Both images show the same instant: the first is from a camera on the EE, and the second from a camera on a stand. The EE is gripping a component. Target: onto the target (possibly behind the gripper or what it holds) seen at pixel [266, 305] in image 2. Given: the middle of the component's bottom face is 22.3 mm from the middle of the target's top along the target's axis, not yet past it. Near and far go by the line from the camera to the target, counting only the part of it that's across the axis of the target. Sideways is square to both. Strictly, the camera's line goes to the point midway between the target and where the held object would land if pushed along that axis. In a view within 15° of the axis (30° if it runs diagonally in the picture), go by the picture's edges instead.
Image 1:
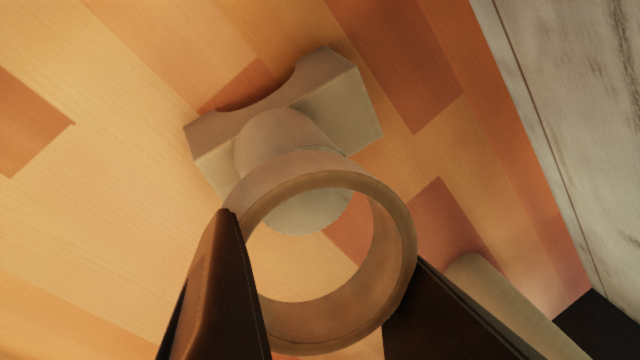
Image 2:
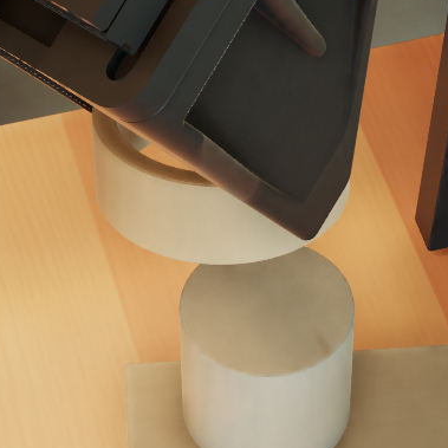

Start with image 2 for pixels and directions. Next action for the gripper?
Tilt the component's back end 12° towards the camera, pivoting on its leading end. Shift the component 7.0 mm right and 6.3 mm towards the camera. Then guide it straight on.
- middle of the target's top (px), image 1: (307, 192)
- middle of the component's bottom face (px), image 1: (304, 236)
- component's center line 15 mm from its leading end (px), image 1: (324, 269)
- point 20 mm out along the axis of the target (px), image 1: (336, 234)
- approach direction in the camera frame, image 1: [-0.36, -0.47, 0.80]
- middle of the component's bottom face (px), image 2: (222, 186)
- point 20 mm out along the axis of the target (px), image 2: (267, 226)
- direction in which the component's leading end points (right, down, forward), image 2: [0.02, 0.82, 0.57]
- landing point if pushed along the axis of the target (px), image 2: (223, 275)
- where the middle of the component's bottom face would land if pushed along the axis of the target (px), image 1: (276, 188)
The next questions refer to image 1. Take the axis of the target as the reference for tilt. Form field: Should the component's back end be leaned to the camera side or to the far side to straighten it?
The back end should be leaned 12° to the far side.
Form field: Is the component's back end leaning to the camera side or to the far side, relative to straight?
The back end leans 12° to the camera side.
